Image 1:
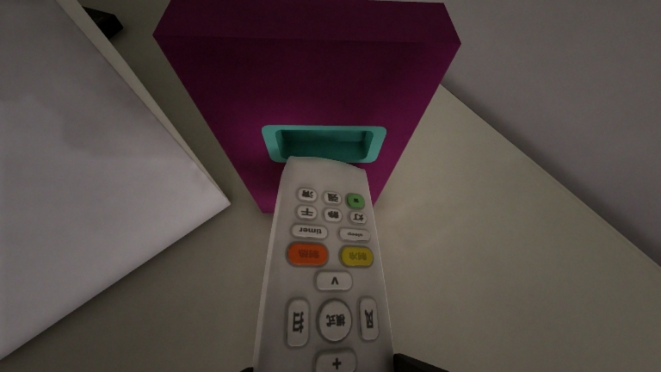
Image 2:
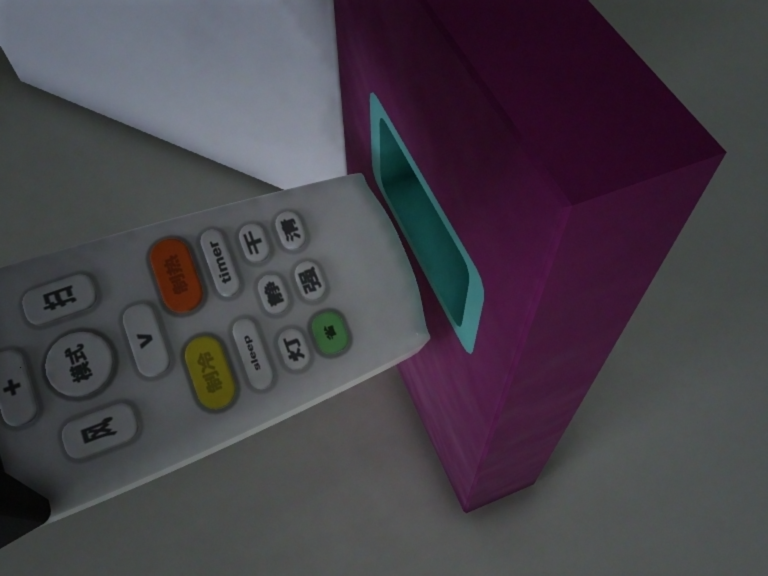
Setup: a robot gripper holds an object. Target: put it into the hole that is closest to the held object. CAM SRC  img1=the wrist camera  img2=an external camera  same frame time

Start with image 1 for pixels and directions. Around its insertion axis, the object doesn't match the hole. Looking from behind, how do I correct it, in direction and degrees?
Counter-clockwise by 19°
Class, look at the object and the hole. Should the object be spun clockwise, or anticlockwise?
anticlockwise
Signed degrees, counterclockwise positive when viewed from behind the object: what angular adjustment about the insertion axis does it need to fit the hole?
+19
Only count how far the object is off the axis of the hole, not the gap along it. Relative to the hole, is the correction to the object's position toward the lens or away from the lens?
Toward the lens
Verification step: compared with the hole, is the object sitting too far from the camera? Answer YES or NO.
YES
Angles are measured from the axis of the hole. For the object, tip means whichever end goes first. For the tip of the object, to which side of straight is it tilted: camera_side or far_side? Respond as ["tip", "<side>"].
["tip", "camera_side"]
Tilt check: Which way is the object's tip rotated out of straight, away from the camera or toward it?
The tip is rotated 2° toward the camera.
